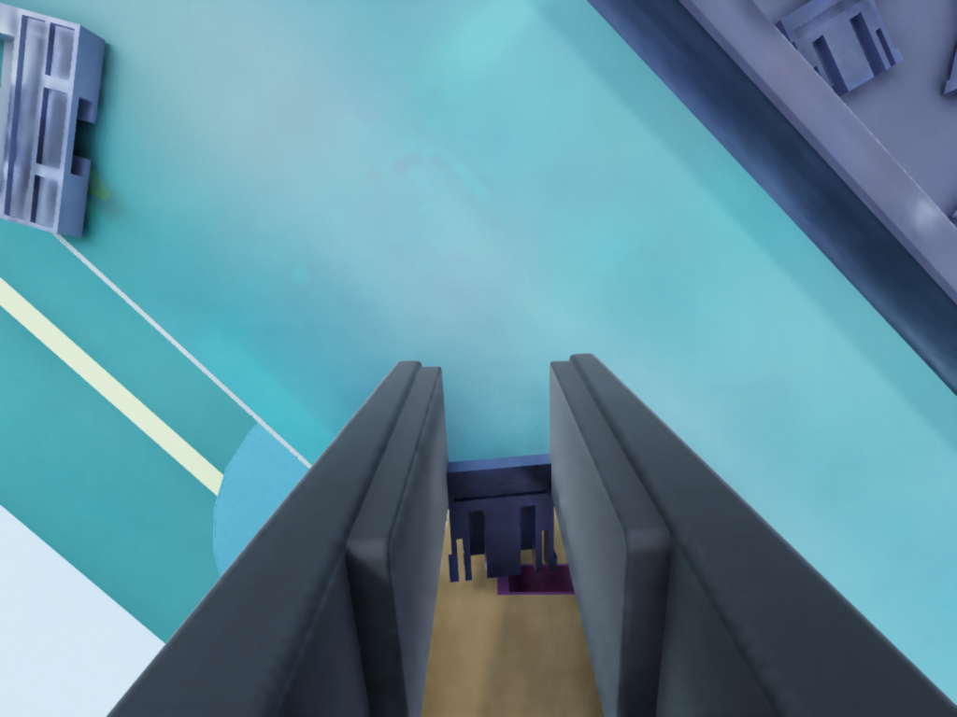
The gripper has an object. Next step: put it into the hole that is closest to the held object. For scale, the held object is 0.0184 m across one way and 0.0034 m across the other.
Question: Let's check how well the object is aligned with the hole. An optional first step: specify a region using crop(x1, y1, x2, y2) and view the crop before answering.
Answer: crop(190, 217, 690, 717)
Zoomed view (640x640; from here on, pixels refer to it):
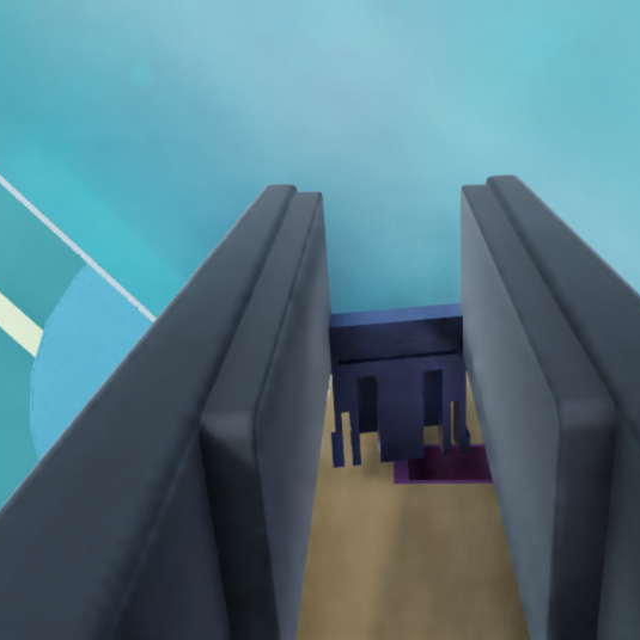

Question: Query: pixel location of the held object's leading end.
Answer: (400, 451)

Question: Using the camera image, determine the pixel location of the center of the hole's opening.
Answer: (487, 462)

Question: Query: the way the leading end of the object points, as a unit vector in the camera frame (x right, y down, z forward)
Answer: [0.04, 0.96, 0.27]

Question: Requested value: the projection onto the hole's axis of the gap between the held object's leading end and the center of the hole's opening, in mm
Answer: 4.1 mm

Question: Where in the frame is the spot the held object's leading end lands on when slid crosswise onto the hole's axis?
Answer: (487, 435)

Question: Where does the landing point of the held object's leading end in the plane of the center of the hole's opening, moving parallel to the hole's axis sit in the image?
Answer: (401, 478)

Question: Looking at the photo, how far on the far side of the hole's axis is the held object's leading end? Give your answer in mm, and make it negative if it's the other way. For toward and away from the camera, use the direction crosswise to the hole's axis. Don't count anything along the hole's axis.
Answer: -4.4

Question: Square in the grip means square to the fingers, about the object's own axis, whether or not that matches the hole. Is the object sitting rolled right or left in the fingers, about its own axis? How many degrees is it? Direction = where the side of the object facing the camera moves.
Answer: Right, 6.8 degrees

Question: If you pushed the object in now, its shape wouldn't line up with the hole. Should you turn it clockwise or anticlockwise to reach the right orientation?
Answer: Turn it clockwise.

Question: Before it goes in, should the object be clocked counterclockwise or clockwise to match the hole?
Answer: clockwise

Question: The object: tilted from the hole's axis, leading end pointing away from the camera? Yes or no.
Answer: Yes

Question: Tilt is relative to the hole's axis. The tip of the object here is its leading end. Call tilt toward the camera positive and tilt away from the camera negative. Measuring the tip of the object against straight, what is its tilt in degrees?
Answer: -6.7°
